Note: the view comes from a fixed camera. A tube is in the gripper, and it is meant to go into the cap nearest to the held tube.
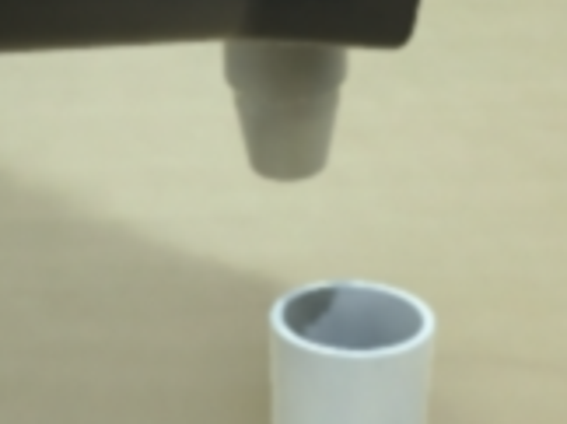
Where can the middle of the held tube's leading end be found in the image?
(288, 166)

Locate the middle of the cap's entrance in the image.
(352, 317)

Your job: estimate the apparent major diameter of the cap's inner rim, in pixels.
141

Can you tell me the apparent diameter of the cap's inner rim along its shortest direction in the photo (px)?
64

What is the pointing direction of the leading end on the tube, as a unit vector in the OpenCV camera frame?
[0.02, 0.91, 0.41]

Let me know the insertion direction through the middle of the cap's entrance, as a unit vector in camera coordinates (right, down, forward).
[-0.03, 0.96, 0.28]

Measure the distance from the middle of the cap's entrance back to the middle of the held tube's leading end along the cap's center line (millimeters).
15.5

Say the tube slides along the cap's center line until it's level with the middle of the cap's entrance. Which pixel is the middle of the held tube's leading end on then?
(282, 327)

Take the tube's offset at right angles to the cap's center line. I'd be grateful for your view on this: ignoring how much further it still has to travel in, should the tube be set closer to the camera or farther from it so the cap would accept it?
farther

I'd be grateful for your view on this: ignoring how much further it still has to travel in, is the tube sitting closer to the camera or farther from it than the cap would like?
closer

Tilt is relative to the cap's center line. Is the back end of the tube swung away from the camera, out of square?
No

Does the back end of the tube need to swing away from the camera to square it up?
Yes

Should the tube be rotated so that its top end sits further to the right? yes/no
yes

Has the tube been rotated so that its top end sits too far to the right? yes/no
no

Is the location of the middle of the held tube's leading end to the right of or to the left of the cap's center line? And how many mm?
6.3 mm left

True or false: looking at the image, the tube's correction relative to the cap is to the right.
True
